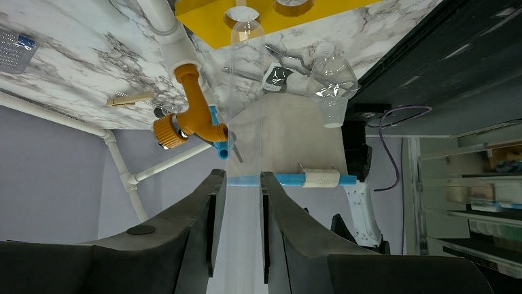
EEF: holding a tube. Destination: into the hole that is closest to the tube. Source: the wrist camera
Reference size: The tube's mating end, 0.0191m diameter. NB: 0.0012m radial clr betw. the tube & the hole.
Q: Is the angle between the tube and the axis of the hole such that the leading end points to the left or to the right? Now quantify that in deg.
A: 1 degree right

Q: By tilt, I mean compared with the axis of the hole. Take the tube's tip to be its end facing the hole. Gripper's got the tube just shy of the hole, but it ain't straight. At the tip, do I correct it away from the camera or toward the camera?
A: Away

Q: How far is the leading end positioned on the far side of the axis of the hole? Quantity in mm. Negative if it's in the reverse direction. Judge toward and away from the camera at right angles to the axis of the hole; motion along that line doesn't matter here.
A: -5

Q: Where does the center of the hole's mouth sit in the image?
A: (242,20)

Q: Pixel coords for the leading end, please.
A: (248,20)

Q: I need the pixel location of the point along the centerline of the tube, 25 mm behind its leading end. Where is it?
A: (247,64)

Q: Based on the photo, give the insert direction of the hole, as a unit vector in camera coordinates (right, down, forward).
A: [0.00, -0.99, 0.16]

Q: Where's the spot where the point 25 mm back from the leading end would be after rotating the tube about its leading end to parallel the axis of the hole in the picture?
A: (248,60)

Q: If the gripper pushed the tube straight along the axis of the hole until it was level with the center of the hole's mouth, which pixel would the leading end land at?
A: (248,14)
